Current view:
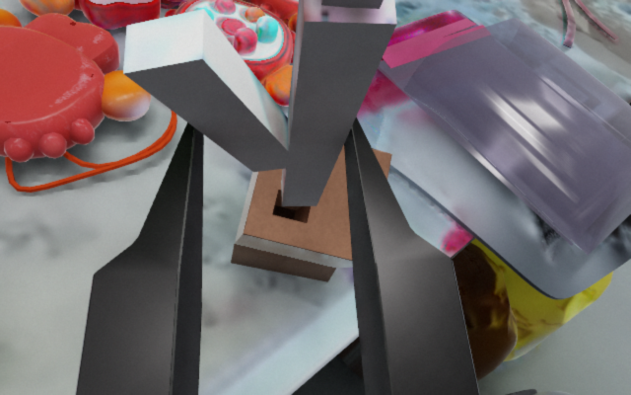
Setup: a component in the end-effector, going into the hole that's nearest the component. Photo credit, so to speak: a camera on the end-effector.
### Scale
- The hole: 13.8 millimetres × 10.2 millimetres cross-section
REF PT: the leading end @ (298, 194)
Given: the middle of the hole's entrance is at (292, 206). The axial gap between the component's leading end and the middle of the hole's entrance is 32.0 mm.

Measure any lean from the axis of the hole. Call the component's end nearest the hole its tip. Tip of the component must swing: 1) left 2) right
1
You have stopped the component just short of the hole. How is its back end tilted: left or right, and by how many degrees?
Left, 6.8°
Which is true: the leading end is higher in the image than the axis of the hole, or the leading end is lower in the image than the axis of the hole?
lower
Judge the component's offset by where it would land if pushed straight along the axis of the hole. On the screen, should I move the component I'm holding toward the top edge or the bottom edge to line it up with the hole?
top
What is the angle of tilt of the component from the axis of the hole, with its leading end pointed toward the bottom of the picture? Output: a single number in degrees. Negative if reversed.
4.6
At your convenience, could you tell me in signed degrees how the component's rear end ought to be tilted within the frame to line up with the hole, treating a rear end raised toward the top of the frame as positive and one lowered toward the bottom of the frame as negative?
-4.6°
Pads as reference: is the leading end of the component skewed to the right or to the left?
left
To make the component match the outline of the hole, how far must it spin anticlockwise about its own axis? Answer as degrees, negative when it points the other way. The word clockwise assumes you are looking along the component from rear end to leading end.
-13.9
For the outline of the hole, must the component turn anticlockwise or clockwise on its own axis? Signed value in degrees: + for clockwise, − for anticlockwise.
13.9
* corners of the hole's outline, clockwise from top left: (278, 189), (312, 198), (306, 223), (272, 214)
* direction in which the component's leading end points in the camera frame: [-0.12, 0.25, 0.96]
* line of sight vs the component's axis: 15.8 deg
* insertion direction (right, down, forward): [-0.24, 0.17, 0.96]
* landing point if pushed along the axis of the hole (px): (282, 208)
